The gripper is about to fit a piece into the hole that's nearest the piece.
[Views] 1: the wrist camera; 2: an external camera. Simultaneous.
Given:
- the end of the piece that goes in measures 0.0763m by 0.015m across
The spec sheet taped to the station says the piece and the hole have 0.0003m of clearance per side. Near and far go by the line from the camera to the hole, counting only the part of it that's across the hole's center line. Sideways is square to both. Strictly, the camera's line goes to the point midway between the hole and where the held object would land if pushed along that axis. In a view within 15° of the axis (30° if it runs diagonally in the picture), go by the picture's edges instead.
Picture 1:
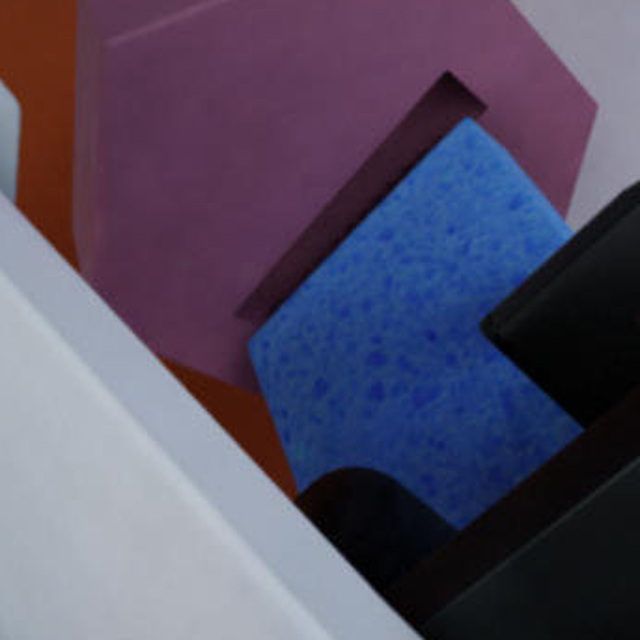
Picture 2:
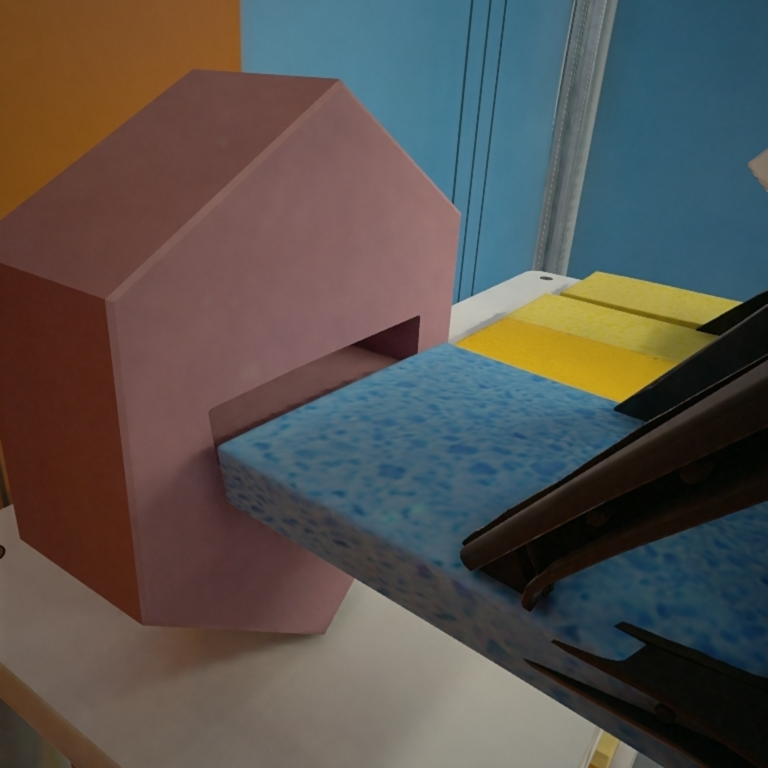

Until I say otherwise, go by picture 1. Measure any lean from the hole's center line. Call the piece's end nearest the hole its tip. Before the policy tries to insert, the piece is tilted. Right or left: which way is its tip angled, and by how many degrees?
Right, 3 degrees

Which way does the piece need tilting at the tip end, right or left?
Left
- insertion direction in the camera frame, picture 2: [-0.82, -0.28, 0.50]
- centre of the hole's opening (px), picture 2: (333, 382)
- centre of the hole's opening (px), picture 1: (355, 214)

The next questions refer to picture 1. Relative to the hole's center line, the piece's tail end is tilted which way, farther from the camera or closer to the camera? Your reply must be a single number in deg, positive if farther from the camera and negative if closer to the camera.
+2

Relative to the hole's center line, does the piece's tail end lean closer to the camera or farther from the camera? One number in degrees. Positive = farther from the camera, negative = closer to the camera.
+2
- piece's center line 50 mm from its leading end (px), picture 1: (447, 403)
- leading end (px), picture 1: (366, 247)
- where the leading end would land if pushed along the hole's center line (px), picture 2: (323, 401)
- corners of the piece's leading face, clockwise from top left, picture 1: (463, 111), (500, 146), (288, 358), (244, 339)
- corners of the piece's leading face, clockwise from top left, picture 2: (217, 440), (440, 339), (434, 388), (220, 504)
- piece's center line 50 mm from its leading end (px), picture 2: (541, 497)
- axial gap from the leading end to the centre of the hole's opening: 6.6 mm
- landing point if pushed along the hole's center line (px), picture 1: (357, 232)

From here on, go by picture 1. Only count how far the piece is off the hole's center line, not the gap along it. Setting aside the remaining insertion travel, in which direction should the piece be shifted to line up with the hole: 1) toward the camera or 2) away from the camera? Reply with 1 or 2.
1

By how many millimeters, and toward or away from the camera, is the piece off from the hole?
4.8 mm away from the camera.
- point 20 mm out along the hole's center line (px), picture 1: (386, 262)

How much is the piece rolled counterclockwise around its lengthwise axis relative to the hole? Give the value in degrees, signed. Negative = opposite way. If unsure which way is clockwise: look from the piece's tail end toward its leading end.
+1
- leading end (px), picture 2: (345, 409)
